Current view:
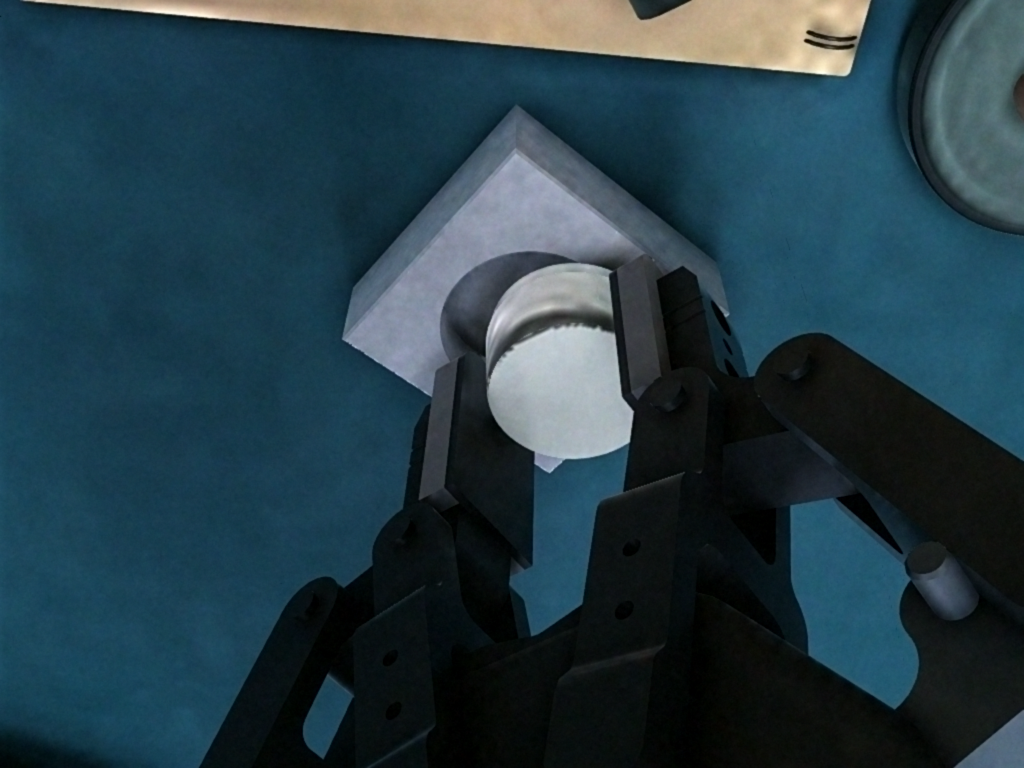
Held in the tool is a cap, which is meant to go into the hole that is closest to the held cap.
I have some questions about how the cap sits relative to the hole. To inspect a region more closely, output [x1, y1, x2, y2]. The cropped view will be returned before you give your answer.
[450, 140, 850, 540]
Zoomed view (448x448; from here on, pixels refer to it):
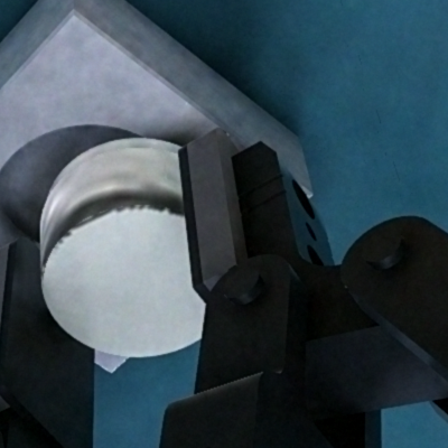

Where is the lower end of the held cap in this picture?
[136, 215]

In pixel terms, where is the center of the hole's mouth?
[89, 212]

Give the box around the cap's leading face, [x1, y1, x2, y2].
[45, 137, 228, 287]

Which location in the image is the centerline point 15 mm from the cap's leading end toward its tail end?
[138, 270]

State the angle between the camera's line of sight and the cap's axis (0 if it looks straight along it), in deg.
35 degrees

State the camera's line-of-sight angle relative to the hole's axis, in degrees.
34 degrees

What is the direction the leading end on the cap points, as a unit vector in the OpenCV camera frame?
[0.02, -0.60, 0.80]

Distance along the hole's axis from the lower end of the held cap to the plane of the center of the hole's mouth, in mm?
1.2 mm

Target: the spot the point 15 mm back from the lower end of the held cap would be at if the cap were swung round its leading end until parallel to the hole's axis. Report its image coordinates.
[139, 269]

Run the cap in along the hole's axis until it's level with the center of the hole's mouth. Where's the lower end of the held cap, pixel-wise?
[136, 211]

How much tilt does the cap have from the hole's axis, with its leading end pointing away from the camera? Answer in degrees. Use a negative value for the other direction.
0
